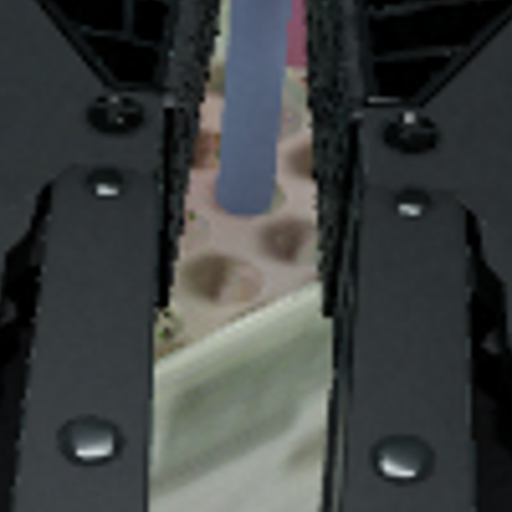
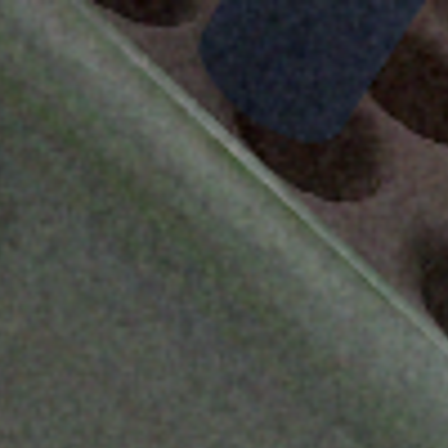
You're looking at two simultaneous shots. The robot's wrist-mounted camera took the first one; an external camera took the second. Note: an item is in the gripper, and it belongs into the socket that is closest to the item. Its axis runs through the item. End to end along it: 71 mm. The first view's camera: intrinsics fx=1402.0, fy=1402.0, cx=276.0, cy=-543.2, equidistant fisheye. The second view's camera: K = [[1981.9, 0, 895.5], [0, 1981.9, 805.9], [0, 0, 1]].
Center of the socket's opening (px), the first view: (256, 195)
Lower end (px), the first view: (244, 197)
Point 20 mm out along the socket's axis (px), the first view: (264, 100)
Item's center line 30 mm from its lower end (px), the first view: (257, 44)
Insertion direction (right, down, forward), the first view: [-0.06, 0.97, 0.25]
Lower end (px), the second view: (273, 82)
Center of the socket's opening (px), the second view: (308, 143)
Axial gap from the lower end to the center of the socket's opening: 2.0 mm
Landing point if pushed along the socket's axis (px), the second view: (258, 108)
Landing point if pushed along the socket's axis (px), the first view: (243, 206)

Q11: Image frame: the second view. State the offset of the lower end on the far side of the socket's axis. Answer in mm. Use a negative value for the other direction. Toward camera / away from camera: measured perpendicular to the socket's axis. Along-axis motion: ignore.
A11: 0.2

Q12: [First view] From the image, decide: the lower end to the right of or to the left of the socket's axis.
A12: Left

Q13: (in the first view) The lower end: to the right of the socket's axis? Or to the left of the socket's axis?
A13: Left

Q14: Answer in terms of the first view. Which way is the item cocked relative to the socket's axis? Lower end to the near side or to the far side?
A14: Near side

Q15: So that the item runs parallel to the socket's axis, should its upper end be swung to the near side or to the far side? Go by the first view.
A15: Near side

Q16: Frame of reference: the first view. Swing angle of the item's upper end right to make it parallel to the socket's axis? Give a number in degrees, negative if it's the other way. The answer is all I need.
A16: 0
